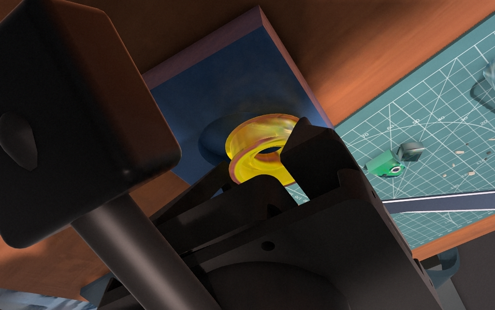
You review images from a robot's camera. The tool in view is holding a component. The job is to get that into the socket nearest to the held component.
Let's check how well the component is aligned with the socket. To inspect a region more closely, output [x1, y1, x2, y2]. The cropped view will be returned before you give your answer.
[200, 20, 420, 240]
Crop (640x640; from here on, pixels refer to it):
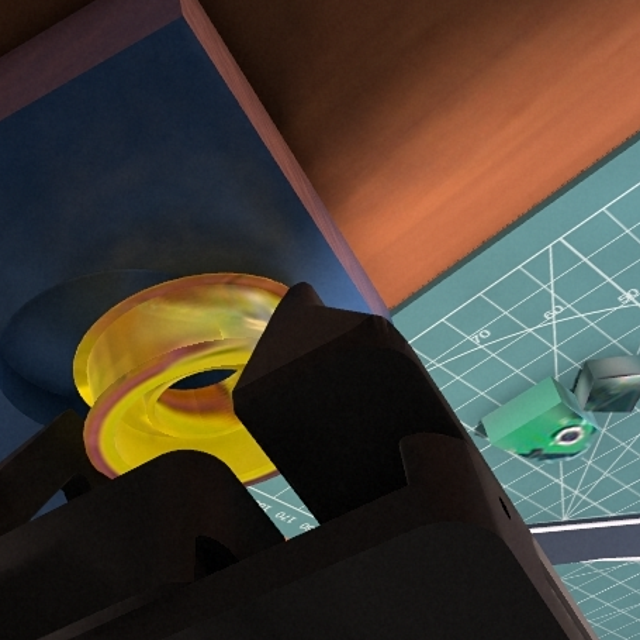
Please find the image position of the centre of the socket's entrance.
[121, 360]
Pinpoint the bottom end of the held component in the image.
[196, 357]
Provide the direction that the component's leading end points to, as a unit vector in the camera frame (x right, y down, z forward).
[-0.15, -0.80, 0.58]
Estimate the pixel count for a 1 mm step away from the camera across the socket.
3.3
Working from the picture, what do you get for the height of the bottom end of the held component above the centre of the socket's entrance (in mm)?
4.4
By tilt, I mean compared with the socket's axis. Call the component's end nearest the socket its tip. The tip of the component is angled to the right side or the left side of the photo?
It is angled to the left side.
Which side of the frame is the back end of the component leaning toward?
Right
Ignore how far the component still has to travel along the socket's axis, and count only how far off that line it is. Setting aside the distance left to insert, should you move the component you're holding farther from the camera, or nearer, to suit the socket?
Farther
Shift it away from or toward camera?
Away
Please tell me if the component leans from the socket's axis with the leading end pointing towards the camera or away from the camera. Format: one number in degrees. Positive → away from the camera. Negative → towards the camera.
-4
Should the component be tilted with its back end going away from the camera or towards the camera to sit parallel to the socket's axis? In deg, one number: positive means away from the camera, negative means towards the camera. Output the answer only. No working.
-4
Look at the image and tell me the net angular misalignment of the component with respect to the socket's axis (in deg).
5
